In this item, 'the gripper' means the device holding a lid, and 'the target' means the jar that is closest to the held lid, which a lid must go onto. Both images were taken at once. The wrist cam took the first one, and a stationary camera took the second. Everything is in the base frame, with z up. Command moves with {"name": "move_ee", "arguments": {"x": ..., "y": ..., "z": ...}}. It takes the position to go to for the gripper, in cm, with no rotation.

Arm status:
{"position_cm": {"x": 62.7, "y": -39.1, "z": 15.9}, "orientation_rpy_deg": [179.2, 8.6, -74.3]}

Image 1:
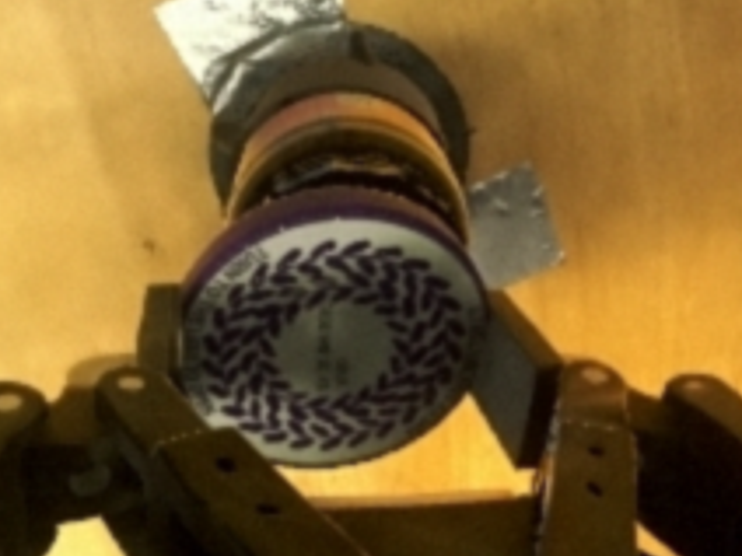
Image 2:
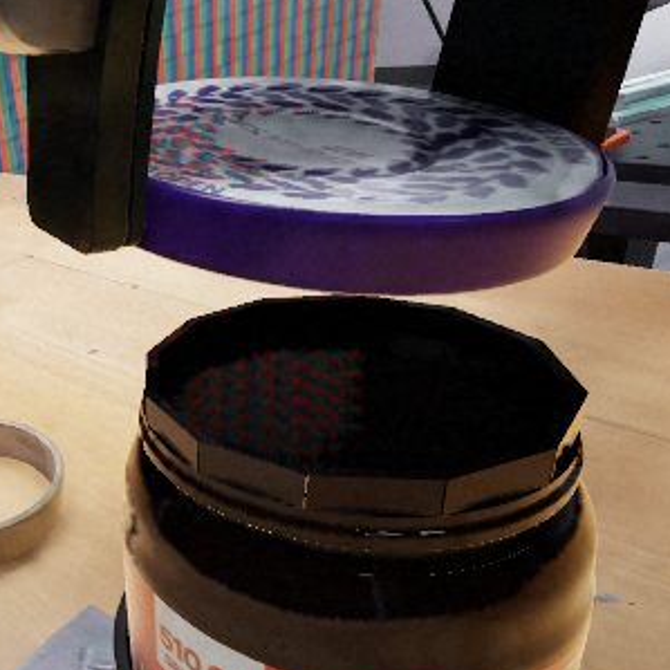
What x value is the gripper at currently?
62.7
